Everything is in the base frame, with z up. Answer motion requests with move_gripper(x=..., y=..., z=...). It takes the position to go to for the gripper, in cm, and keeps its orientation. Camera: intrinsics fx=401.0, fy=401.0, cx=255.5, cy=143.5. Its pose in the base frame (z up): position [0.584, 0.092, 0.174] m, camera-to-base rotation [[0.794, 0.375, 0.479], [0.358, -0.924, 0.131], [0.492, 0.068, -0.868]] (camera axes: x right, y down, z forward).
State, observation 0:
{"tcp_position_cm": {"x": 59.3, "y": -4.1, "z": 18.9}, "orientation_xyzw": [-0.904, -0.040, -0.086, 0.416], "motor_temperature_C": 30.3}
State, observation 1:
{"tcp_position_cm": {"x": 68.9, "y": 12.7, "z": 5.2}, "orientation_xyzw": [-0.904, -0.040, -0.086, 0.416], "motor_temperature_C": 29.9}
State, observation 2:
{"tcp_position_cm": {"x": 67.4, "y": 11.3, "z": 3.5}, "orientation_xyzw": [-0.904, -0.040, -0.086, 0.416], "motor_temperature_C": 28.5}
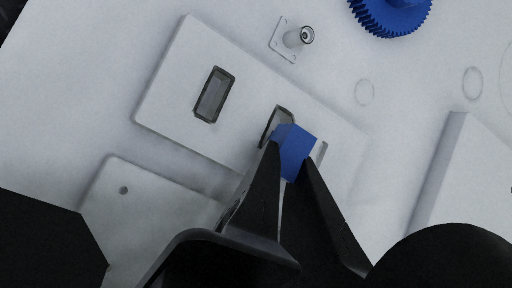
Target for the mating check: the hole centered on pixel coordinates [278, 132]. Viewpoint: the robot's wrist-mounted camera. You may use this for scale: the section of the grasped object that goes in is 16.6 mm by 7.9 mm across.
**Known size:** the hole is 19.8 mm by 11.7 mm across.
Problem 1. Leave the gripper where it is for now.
move_gripper(x=67.4, y=11.3, z=3.5)
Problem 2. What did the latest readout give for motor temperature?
28.5 C
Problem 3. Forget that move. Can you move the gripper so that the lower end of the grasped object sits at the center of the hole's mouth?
move_gripper(x=67.7, y=12.3, z=3.1)
